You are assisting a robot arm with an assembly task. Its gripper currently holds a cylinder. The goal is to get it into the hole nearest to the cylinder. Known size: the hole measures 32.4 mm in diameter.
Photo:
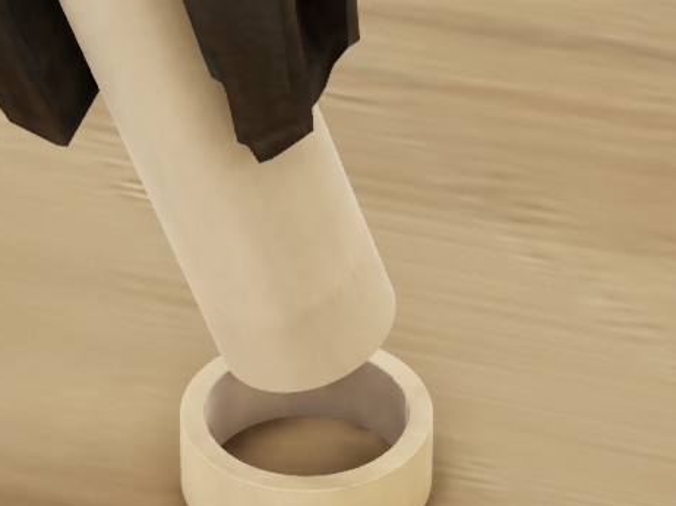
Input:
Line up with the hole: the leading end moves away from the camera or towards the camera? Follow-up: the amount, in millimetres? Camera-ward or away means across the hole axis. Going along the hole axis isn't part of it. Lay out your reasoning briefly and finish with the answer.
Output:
Leading end at [308, 324], hole at [306, 410]
Gap along the axis ≈ 17.4 mm
Pushed straight in, it lands at [308, 410]
Its miss has a component of 0.1 px towards the camera
Scale that way ≈ 3.89 px/mm
Offset = 0.1 / 3.89 = 0.0 mm
Answer: 0.0 mm

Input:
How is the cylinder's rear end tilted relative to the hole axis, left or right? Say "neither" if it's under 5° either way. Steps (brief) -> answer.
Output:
Leading end at [308, 324]
50 mm back along its center line: [210, 99]
If it were straight, that would be at [308, 60]
The difference has a component of 97.2 px left
At about 6.69 px/mm, that's 97.2 / 6.69 = 14.5 mm
Its rear end leans asin(14.5 / 50) = 17° that way, so its leading end points right
Answer: left

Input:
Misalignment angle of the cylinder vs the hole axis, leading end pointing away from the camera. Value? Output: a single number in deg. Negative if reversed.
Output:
+8
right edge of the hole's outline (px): [408, 410]
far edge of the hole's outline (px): [306, 347]
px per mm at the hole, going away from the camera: 3.9
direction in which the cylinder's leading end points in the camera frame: [0.28, 0.67, 0.69]
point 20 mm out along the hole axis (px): [306, 311]
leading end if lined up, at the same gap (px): [306, 324]
